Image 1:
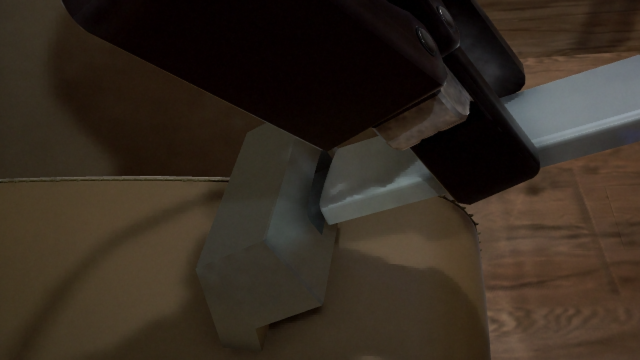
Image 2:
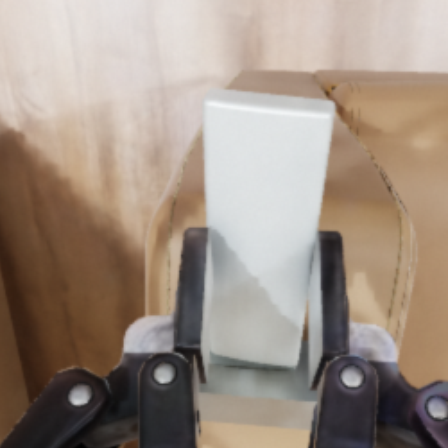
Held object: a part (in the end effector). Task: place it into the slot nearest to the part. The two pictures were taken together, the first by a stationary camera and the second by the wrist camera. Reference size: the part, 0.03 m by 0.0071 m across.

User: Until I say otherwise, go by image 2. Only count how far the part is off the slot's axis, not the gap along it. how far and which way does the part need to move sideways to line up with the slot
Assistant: 1 mm left
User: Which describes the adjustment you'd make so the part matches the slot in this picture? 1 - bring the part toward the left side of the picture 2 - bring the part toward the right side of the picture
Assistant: 1
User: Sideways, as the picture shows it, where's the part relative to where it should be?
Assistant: Too far right
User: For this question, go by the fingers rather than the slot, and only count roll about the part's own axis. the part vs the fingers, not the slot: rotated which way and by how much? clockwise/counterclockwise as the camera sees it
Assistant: clockwise, 9°
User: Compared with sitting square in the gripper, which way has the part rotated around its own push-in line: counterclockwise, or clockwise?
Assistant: It has rotated clockwise, by 9 degrees.
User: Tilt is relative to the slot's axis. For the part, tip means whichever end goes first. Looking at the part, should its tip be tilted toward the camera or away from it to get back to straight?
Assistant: away
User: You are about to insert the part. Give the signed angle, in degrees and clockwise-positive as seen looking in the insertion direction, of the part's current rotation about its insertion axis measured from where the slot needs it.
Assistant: +6°
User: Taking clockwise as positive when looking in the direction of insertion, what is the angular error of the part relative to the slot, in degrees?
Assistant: 6°
